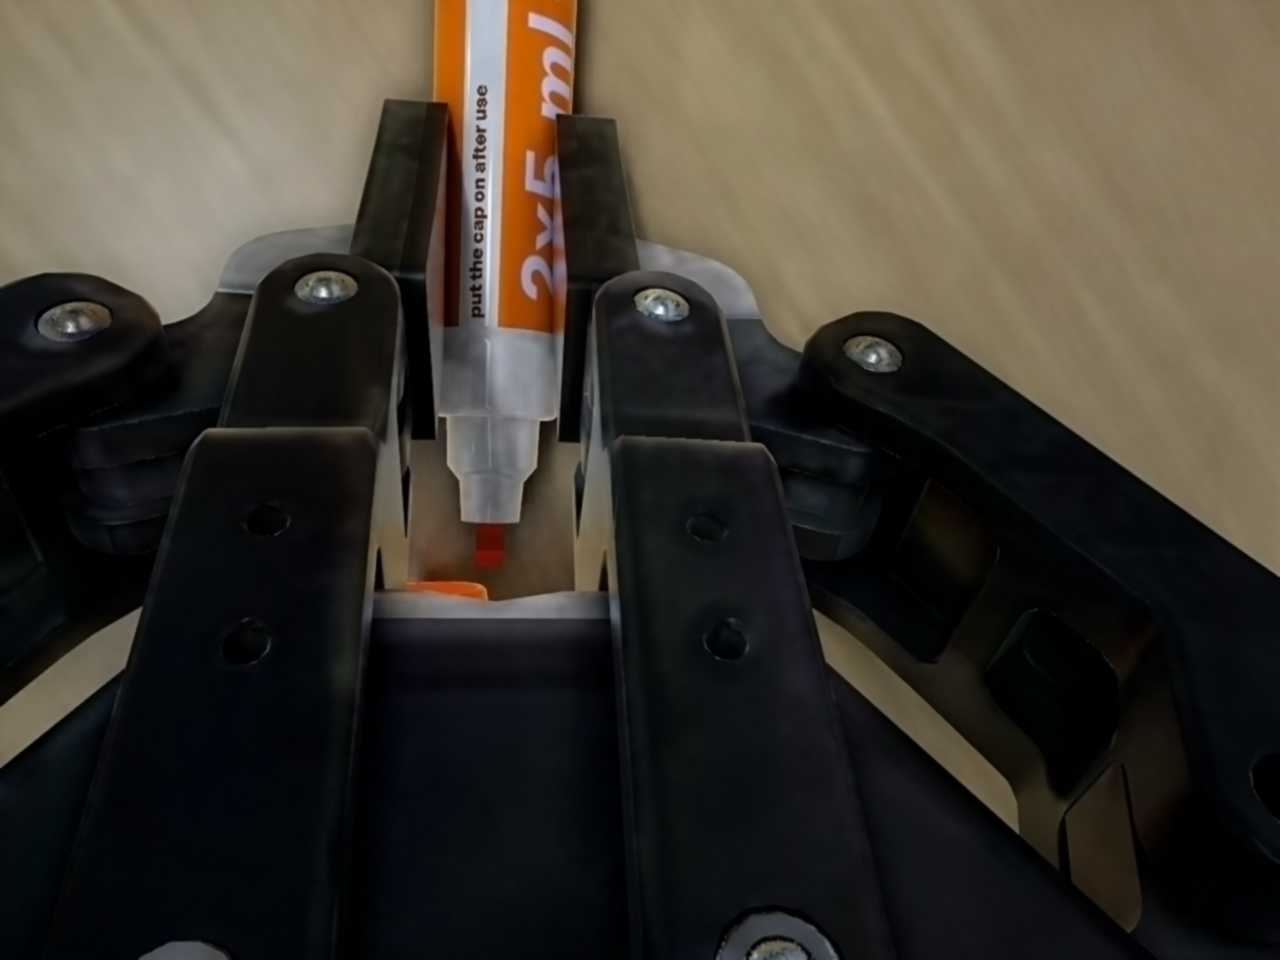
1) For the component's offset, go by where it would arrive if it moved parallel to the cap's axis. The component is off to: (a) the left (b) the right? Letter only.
b

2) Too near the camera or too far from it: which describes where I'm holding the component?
Too far from it.

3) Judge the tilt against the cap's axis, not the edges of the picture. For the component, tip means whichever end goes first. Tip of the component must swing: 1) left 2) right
2

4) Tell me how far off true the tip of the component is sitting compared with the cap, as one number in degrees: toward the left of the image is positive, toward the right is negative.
3.0°

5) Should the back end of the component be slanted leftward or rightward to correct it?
It should be slanted leftward.
